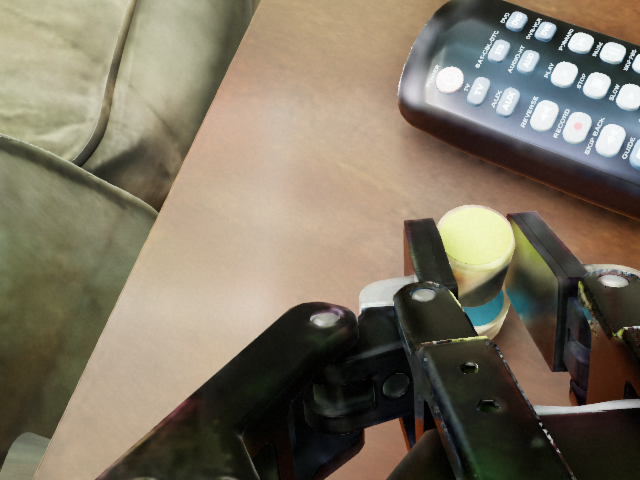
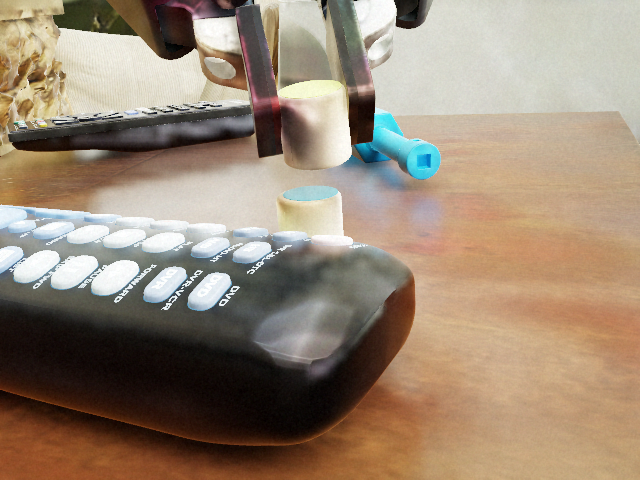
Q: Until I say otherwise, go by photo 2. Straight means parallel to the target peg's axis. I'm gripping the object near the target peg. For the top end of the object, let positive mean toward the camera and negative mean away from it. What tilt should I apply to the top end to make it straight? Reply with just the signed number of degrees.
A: -9

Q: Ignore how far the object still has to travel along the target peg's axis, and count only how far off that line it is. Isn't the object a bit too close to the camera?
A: Yes

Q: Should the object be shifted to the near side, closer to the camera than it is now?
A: No

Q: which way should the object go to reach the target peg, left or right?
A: left

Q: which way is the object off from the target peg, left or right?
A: right

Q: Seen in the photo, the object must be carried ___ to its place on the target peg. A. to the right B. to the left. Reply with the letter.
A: B

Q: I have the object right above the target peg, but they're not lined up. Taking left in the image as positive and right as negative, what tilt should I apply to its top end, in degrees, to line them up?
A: -3°
